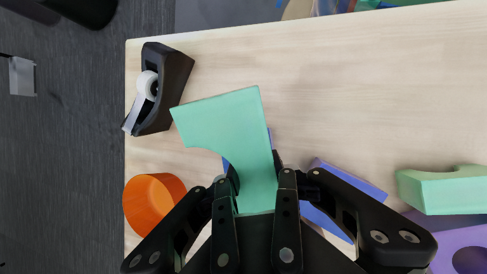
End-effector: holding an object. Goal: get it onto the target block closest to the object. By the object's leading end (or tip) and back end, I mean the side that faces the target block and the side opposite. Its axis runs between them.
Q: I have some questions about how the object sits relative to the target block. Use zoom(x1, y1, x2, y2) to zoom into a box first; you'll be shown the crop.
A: zoom(100, 0, 350, 250)
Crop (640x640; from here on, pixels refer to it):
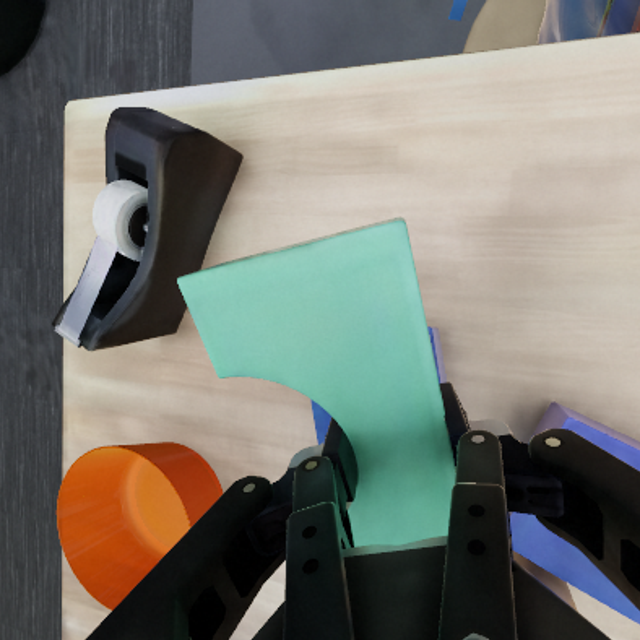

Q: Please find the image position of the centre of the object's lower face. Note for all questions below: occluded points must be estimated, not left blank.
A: (359, 404)

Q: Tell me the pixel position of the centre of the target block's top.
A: (373, 403)

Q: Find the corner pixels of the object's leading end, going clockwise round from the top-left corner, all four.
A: (224, 261), (404, 214), (465, 516), (327, 534)

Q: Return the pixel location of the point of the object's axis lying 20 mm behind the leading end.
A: (354, 428)

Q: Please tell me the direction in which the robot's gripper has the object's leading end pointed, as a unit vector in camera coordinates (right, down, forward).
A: [0.07, -0.36, 0.93]

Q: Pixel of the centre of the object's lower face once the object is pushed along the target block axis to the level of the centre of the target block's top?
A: (377, 392)

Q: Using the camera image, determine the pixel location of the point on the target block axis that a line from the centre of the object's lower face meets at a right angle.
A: (355, 418)

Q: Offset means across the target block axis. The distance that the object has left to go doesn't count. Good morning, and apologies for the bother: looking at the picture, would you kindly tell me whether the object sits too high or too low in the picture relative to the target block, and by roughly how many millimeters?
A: Too high, by 6.7 mm

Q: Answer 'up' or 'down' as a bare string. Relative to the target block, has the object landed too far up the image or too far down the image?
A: up

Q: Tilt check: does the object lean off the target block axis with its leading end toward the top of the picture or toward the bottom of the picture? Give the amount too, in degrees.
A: 18° up

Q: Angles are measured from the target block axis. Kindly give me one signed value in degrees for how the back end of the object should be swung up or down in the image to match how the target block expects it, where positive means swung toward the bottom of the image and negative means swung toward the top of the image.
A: -18°

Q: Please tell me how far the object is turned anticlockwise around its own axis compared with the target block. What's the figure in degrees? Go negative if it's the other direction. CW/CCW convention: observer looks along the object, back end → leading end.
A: 1

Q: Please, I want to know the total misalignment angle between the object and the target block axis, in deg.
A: 21
